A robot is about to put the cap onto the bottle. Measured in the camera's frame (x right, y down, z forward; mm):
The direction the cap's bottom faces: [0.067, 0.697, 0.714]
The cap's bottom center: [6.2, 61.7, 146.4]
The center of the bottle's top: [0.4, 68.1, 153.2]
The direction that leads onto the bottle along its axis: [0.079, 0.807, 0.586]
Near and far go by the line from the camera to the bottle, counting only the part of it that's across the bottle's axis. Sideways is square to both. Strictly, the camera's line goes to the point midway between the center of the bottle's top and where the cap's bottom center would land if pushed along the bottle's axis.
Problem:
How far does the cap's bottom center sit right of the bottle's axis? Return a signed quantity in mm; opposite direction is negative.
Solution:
6

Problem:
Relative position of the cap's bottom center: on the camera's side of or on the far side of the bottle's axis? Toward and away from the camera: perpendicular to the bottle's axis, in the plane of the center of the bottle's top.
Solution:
Camera's side

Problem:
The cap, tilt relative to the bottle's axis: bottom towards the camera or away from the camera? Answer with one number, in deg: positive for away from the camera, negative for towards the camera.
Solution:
10
